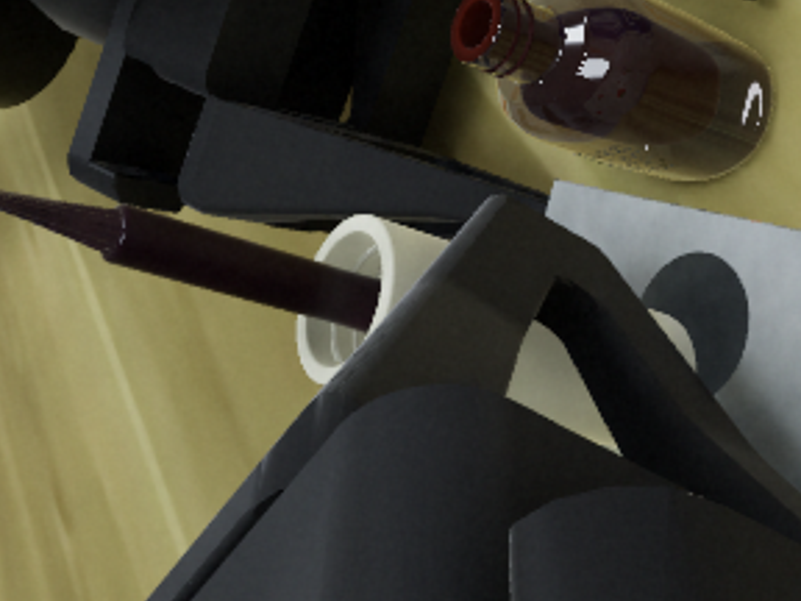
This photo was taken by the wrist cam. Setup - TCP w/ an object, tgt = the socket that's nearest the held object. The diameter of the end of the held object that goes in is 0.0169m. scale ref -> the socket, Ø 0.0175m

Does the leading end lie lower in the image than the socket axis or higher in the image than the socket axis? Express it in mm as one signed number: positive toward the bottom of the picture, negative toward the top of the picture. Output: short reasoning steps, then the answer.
Leading end at (647, 382), socket at (688, 328)
Gap along the axis ≈ 1.6 mm
Pushed straight in, it lands at (657, 384)
Its miss has a component of 61.4 px toward the bottom of the picture
Scale that way ≈ 8.9 px/mm
Offset = 61.4 / 8.9 = 6.9 mm
So: 6.9
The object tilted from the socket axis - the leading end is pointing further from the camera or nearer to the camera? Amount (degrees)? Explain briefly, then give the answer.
If it were straight, the object would be seen about 45° from end-on
It's seen about 48° from end-on
Its rear end leans 48 - 45 = 3° further from the camera, so its leading end points nearer to the camera
So: nearer, 3 degrees
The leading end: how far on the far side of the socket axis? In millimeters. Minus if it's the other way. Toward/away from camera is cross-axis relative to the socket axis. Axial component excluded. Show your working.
Leading end at (647, 382), socket at (688, 328)
Gap along the axis ≈ 1.6 mm
Pushed straight in, it lands at (657, 384)
Its miss has a component of 19.4 px further from the camera
Scale that way ≈ 6.45 px/mm
Offset = 19.4 / 6.45 = 3.0 mm
So: 3.0
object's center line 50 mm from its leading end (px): (256, 274)
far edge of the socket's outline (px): (634, 317)
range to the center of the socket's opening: 16.2 cm
